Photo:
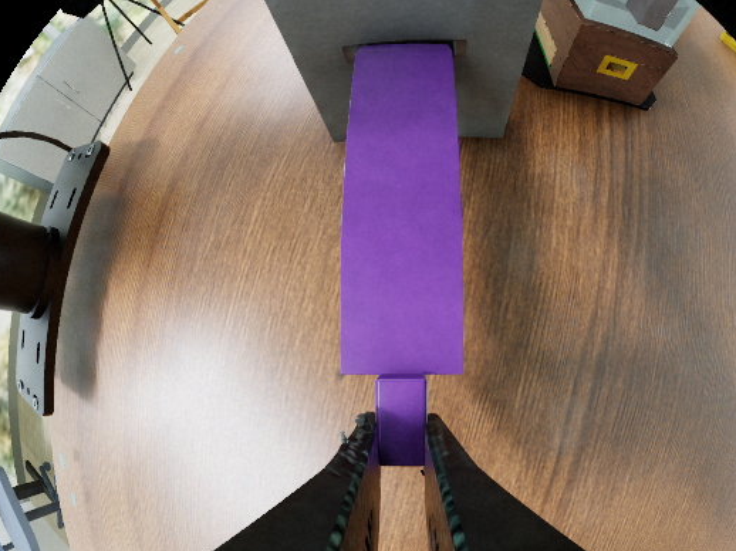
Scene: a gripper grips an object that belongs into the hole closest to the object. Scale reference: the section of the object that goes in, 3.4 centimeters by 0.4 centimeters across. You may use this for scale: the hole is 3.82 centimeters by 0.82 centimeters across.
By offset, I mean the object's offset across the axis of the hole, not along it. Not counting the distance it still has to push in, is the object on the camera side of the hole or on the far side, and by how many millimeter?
On the camera side, 4 mm.
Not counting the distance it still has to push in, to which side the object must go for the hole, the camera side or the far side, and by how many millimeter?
To the far side, 4 mm.
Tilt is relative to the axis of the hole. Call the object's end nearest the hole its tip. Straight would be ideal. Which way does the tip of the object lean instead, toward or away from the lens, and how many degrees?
Toward the lens, 5°
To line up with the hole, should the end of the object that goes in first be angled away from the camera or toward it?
away
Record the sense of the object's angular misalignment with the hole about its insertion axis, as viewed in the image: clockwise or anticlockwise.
clockwise
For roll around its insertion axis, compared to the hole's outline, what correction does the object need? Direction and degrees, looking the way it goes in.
Counterclockwise 3°
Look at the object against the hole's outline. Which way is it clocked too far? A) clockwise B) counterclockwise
A
